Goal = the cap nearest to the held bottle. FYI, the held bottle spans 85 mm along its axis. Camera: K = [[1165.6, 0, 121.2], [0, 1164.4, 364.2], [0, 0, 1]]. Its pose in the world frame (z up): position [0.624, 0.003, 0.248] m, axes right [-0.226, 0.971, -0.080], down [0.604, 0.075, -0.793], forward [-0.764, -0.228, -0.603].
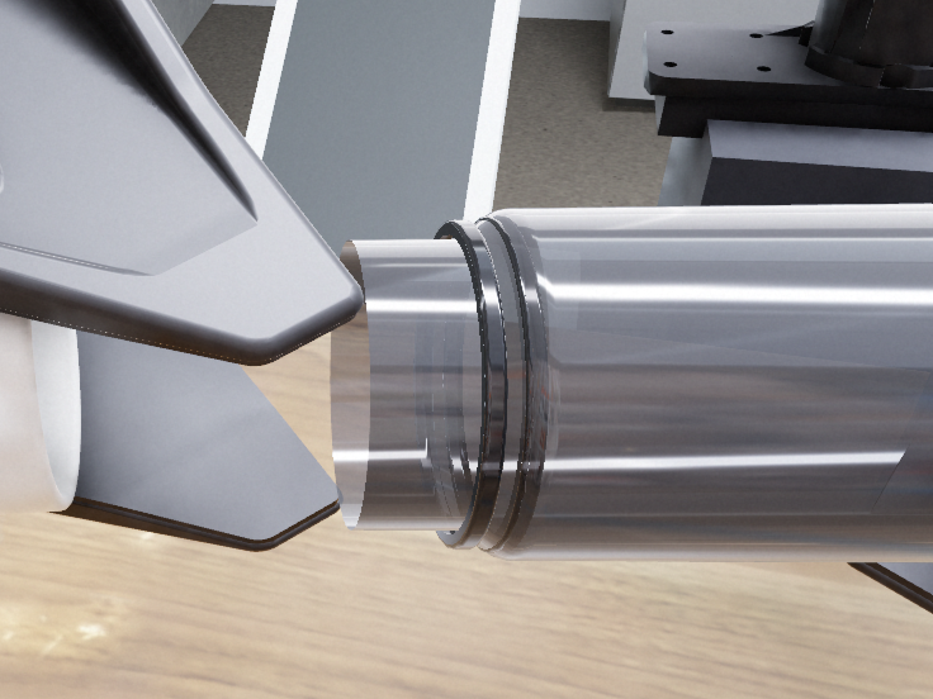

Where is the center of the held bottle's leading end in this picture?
(347, 384)
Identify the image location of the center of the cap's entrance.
(57, 350)
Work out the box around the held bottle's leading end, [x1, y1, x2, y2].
[330, 239, 370, 530]
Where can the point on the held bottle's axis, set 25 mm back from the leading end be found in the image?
(591, 383)
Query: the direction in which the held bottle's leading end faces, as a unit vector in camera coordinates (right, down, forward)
[-1.00, 0.00, 0.06]
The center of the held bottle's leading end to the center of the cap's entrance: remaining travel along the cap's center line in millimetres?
31 mm
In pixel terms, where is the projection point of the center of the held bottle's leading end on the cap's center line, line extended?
(338, 327)
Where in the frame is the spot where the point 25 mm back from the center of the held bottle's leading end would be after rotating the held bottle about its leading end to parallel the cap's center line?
(593, 366)
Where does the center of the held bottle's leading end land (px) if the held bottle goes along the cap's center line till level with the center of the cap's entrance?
(55, 406)
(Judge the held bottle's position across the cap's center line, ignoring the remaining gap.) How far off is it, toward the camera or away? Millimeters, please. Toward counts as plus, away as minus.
+5 mm
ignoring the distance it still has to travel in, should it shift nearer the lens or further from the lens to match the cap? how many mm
further from the lens, 5 mm
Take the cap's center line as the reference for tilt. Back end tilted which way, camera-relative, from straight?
Away from the camera.
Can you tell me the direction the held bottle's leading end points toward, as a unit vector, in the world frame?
[0.19, -0.98, 0.04]
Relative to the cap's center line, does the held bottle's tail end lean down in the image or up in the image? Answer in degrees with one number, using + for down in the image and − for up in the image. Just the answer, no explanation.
4
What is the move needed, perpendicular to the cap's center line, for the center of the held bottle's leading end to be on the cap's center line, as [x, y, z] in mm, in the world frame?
[-7.4, -1.6, 2.0]
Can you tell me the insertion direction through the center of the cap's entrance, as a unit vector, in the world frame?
[0.20, -0.98, -0.04]
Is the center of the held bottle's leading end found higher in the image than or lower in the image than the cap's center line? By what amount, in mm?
6 mm lower
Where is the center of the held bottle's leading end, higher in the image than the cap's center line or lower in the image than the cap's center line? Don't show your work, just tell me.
Lower
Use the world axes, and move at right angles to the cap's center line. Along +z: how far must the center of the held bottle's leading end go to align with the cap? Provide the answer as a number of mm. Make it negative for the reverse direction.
2
